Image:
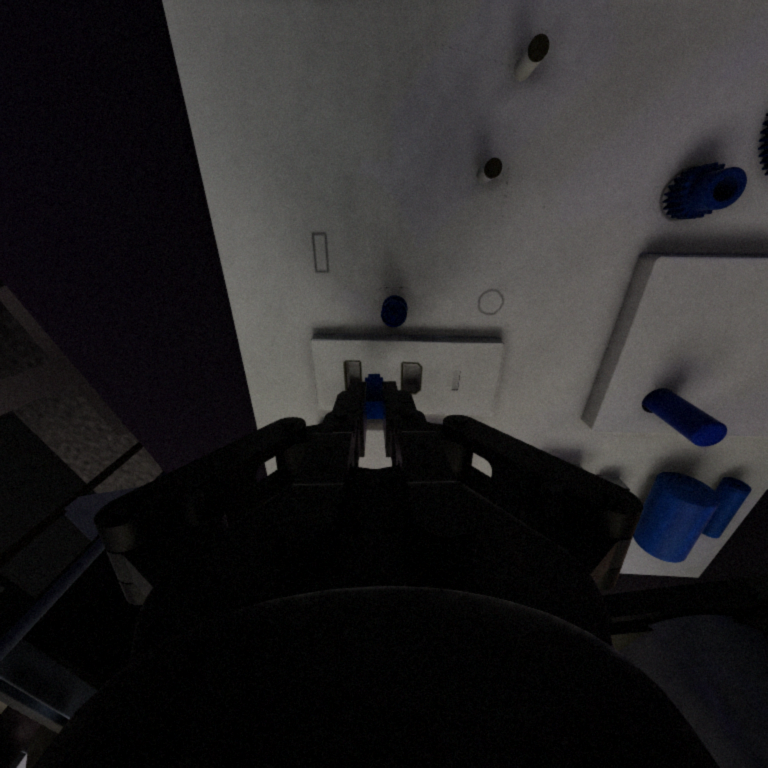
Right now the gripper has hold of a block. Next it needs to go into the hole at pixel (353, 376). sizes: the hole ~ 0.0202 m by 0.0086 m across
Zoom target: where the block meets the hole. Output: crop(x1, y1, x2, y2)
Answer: crop(330, 330, 450, 450)
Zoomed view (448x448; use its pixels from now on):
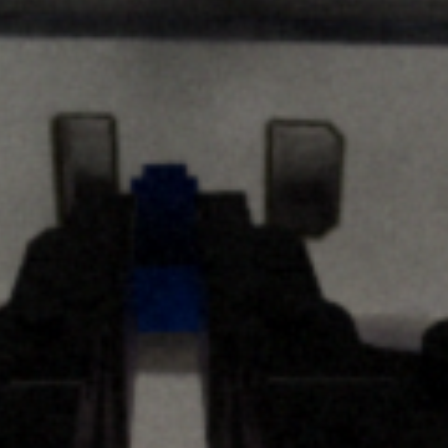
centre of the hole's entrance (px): (86, 174)
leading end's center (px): (168, 218)
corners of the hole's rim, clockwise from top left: (58, 118), (109, 119), (114, 226), (65, 225)
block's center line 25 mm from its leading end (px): (171, 295)
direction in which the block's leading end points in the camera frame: [-0.04, -0.39, 0.92]
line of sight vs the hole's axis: 27.1°
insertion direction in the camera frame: [0.05, -0.45, 0.89]
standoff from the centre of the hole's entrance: 23.8 mm
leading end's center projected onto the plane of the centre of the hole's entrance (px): (179, 152)
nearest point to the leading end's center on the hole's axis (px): (64, 241)

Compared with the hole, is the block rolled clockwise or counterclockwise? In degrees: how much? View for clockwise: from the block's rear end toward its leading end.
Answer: counterclockwise, 3.3°

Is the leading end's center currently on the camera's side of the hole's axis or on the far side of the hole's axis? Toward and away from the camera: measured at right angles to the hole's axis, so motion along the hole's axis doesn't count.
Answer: camera's side

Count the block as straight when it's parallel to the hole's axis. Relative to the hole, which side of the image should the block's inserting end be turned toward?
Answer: Right

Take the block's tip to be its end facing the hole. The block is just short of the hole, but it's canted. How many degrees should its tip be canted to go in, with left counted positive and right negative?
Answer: -4.2°

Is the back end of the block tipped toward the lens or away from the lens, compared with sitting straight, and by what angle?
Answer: Toward the lens, 5.3°
